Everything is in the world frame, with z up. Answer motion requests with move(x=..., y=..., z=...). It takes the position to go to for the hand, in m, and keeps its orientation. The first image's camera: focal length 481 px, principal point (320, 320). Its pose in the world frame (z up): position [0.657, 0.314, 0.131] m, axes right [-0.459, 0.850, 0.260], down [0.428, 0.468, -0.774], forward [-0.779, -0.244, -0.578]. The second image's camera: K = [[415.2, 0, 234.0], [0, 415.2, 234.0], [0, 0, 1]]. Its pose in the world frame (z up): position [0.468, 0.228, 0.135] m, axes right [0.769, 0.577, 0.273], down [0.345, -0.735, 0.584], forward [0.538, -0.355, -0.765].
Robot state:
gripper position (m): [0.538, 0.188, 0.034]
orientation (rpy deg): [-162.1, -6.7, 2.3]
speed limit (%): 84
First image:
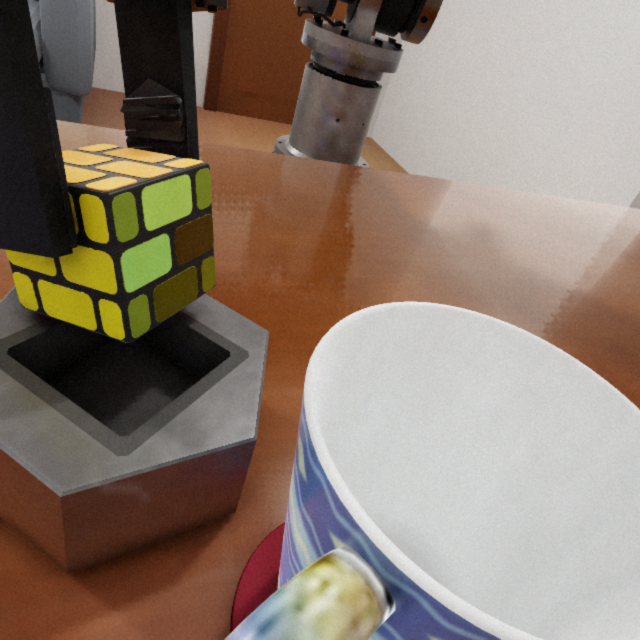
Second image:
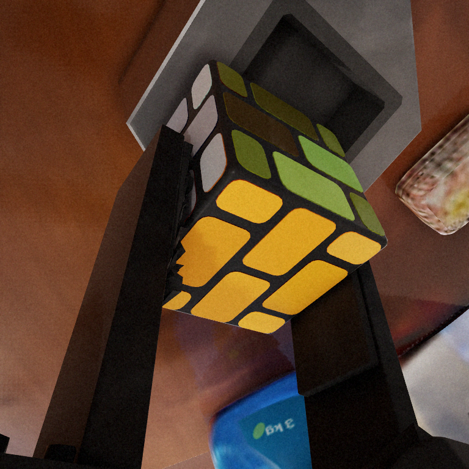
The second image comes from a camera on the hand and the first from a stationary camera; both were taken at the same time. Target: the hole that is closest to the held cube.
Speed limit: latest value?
84%
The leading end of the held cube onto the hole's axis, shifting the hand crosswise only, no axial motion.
move(x=0.555, y=0.207, z=0.034)
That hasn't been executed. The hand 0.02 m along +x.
move(x=0.558, y=0.188, z=0.034)
